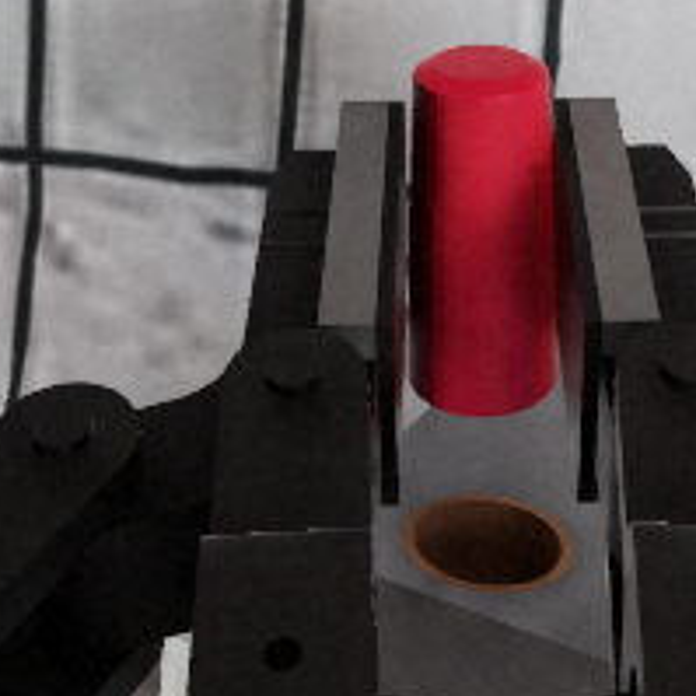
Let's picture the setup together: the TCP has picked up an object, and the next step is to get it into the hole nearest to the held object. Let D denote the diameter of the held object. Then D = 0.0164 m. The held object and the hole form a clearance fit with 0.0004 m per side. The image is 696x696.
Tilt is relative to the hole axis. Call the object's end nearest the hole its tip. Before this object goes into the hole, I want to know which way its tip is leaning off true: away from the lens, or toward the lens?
Away from the lens
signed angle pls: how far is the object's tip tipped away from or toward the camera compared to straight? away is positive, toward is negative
+7°
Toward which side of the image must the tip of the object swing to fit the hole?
Left
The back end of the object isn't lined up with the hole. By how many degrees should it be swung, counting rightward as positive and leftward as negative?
+5°
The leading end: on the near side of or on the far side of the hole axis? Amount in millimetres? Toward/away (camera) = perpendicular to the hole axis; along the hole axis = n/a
5.7 mm to the near side
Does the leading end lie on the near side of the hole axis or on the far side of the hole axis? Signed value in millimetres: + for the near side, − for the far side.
5.7
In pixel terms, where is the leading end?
(482, 376)
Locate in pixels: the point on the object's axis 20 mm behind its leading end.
(481, 210)
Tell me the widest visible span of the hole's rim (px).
149
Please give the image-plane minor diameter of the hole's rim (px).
83
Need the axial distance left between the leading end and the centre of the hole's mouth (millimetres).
23.0
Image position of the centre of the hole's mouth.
(487, 541)
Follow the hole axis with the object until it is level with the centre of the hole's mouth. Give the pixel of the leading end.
(463, 567)
